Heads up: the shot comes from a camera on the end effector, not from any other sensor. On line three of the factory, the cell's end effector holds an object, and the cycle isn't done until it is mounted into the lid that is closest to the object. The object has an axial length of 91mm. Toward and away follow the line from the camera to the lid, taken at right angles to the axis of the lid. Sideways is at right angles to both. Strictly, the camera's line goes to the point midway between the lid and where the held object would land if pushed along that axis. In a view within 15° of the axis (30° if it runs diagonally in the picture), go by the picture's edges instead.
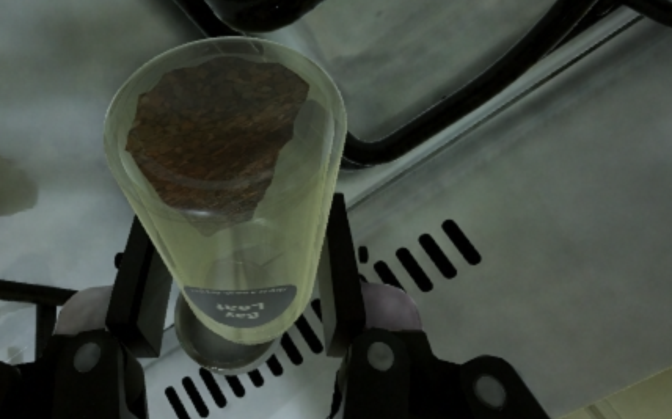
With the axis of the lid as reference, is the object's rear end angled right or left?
Right
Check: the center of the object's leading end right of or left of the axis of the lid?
Right
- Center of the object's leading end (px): x=251, y=288
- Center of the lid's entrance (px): x=227, y=308
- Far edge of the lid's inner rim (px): x=207, y=268
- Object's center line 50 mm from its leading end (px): x=240, y=220
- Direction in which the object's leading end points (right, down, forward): [0.04, 0.58, 0.81]
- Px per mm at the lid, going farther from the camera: 2.5
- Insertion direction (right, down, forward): [0.12, 0.57, 0.81]
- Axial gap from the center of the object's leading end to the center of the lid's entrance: 17.0 mm
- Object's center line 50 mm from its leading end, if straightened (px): x=224, y=223
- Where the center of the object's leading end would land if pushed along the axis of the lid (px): x=257, y=302
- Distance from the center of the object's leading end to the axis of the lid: 11.9 mm
